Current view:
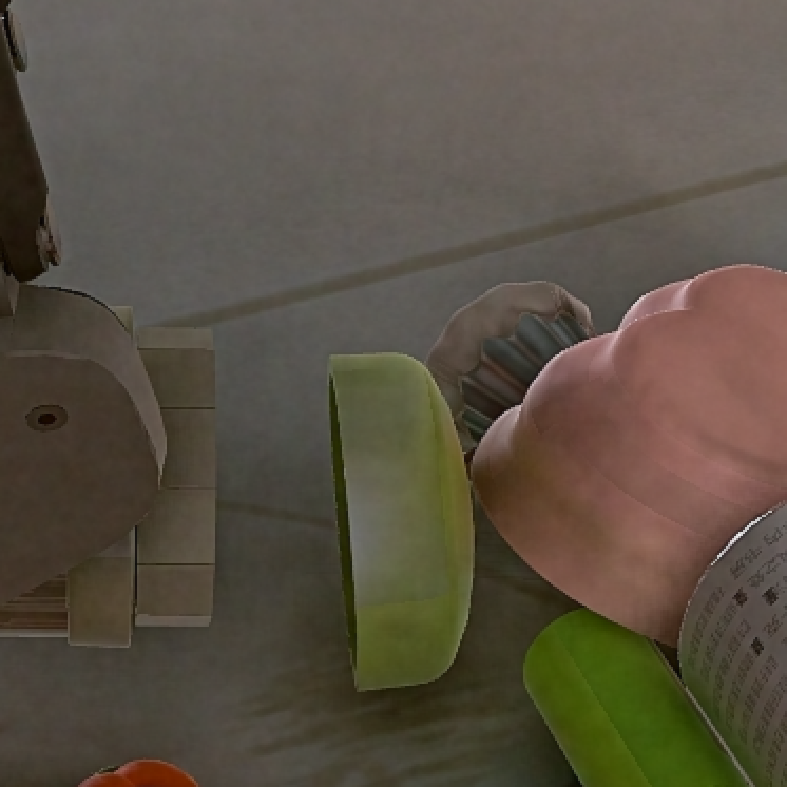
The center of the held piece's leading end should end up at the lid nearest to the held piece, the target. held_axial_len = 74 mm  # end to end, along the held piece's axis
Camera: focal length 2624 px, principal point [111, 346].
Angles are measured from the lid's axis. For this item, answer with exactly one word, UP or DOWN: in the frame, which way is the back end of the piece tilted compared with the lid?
UP
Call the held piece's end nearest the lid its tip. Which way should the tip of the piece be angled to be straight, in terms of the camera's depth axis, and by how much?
Toward the camera, 2.9°
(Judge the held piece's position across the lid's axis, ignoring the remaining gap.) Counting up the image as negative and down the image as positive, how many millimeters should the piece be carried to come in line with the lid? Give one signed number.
+7.1 mm
